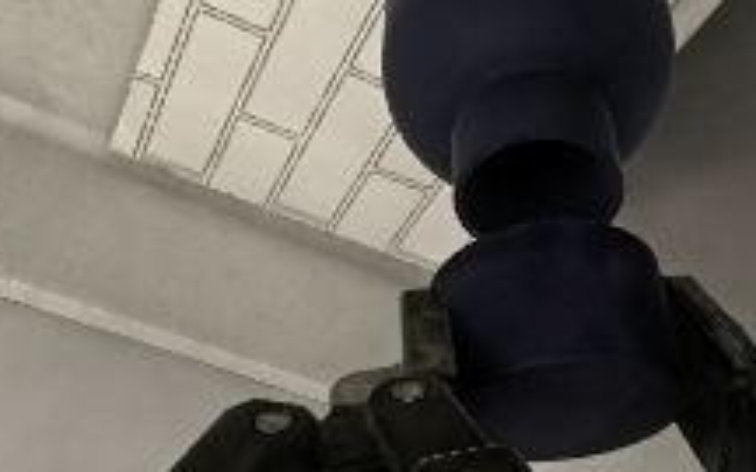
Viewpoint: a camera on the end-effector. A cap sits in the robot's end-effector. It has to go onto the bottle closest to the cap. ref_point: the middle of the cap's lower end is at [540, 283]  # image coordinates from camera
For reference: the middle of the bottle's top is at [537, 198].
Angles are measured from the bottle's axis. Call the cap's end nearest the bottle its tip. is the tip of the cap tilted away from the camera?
no

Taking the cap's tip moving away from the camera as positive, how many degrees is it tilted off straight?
-10°

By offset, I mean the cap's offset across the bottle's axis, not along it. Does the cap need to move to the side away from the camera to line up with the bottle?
Yes

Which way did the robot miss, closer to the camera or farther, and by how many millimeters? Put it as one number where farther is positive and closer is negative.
-8.2 mm

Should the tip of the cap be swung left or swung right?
It should be swung right.

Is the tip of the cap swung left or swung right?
It's swung left.
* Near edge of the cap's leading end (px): [535, 218]
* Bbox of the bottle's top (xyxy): [453, 132, 623, 255]
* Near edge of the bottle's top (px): [531, 132]
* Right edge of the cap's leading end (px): [657, 267]
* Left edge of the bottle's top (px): [452, 207]
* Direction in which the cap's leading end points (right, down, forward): [-0.04, -0.84, 0.54]
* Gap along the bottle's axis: 31.7 mm
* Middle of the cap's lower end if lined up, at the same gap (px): [548, 311]
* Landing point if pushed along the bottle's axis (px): [530, 170]
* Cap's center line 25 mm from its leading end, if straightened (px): [551, 395]
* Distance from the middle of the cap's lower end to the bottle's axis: 8.2 mm
